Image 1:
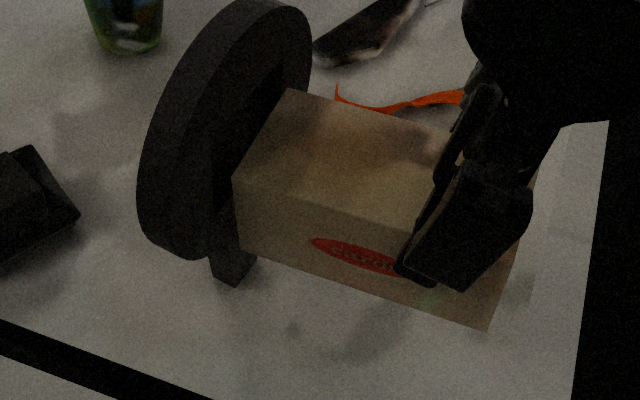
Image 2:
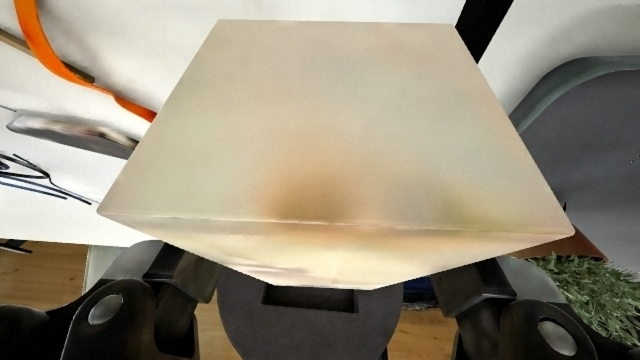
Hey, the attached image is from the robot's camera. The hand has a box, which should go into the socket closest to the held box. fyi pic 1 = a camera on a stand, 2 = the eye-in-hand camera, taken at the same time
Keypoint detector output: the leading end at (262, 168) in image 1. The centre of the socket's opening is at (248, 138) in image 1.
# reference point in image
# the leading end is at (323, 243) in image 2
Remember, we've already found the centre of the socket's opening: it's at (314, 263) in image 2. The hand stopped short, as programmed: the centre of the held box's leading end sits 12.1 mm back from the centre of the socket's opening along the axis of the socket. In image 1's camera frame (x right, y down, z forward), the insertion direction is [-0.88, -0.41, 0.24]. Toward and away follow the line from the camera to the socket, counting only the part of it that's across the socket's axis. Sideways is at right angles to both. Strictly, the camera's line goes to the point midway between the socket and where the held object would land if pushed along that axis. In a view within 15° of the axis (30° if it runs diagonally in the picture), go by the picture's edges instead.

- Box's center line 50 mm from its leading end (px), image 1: (351, 196)
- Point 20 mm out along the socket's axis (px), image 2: (317, 256)
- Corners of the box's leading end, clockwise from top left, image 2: (285, 206), (365, 209), (371, 290), (273, 285)
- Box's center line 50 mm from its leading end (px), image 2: (325, 221)
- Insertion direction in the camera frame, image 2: [-0.12, 0.55, 0.82]
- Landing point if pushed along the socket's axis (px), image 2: (322, 248)
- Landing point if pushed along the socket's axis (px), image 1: (243, 159)

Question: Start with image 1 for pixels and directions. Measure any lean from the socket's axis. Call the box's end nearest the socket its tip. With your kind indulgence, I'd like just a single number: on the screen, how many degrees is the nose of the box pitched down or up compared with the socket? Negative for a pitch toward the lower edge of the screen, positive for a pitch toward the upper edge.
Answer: -7°

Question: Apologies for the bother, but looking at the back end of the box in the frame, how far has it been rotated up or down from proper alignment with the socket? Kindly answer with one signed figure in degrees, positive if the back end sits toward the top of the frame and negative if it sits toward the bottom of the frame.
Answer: +7°

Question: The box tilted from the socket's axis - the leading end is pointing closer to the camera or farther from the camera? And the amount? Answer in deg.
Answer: Closer, 1 degree

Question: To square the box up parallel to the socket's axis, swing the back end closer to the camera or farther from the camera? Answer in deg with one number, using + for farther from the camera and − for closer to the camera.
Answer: -1

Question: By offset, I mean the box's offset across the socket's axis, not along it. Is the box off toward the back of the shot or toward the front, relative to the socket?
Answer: Toward the back

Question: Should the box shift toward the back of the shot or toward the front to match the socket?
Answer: Toward the front

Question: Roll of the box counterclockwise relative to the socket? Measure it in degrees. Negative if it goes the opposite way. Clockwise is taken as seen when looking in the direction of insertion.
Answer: 2
